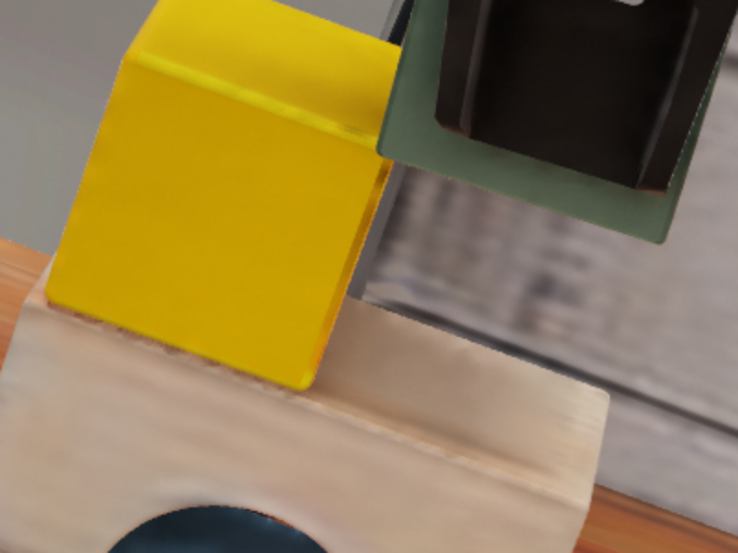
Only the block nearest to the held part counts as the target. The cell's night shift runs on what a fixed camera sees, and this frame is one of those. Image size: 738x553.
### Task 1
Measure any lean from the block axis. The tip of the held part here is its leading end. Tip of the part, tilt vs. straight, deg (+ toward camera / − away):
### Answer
-12.8°

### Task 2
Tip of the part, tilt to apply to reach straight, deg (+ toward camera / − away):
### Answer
12.8°

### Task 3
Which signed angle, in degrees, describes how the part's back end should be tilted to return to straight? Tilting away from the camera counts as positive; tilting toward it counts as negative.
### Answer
+12.8°

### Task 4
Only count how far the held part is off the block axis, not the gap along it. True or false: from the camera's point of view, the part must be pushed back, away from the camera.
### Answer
True

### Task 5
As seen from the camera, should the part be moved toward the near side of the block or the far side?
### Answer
far

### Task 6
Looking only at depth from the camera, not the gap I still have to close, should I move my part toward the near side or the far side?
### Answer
Toward the far side.

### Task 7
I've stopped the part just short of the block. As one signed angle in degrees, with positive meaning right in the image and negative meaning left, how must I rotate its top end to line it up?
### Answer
4.3°

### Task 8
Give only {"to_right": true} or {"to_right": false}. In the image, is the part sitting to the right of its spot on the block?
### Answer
{"to_right": false}

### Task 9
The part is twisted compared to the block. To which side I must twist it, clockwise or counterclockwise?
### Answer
Counterclockwise

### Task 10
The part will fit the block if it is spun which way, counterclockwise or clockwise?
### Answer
counterclockwise
